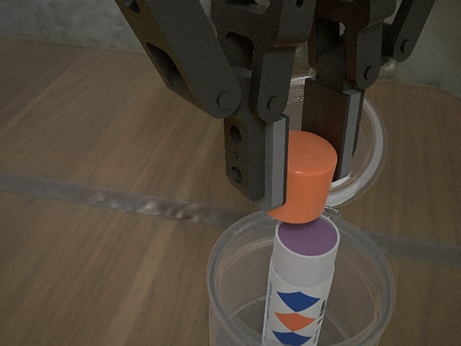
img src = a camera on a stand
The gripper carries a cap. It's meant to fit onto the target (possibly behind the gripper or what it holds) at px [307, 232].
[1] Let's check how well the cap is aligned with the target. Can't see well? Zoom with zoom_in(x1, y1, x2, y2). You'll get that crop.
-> zoom_in(180, 110, 370, 300)
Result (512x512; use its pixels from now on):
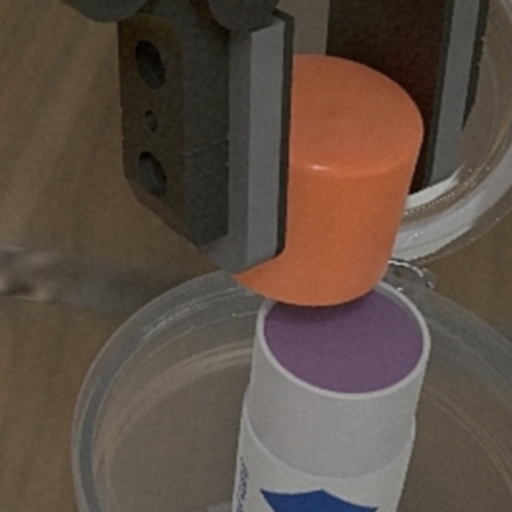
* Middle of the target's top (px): [342, 330]
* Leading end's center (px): [298, 240]
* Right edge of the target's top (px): [430, 345]
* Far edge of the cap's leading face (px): [308, 182]
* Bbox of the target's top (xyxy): [256, 269, 428, 397]
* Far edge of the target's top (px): [350, 270]
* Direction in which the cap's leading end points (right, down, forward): [-0.08, 0.76, 0.64]
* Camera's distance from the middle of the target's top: 19.1 cm
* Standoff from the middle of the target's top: 6 mm
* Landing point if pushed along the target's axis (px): [294, 270]
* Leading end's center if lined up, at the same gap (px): [347, 299]

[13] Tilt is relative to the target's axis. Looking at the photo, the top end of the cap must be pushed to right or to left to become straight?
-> left

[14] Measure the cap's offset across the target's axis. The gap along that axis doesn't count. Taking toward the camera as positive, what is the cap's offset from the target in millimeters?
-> -11 mm

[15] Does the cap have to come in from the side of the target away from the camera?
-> Yes
